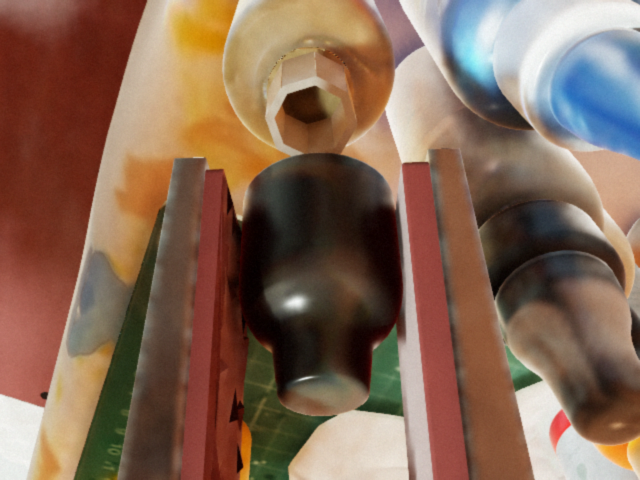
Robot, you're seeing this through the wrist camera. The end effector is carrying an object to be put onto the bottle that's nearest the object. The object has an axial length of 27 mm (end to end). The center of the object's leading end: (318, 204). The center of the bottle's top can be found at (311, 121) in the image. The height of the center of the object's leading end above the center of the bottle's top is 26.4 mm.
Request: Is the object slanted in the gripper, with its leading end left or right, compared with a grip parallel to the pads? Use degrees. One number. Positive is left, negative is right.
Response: 1
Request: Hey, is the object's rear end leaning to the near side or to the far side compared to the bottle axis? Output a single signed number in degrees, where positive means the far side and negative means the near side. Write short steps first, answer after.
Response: Leading end at (318, 204)
20 mm back along its center line: (322, 339)
If it were straight, that would be at (323, 295)
The difference has a component of 51.0 px to the far side
At about 7.39 px/mm, that's 51.0 / 7.39 = 6.9 mm
Its rear end leans asin(6.9 / 20) = 20° that way, so its leading end points to the near side
Answer: 20
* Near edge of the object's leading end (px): (315, 150)
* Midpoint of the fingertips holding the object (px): (319, 212)
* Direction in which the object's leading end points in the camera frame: [-0.02, -0.78, 0.62]
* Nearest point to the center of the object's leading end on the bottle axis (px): (315, 196)
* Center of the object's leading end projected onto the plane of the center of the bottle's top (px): (314, 128)
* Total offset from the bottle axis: 1.2 mm
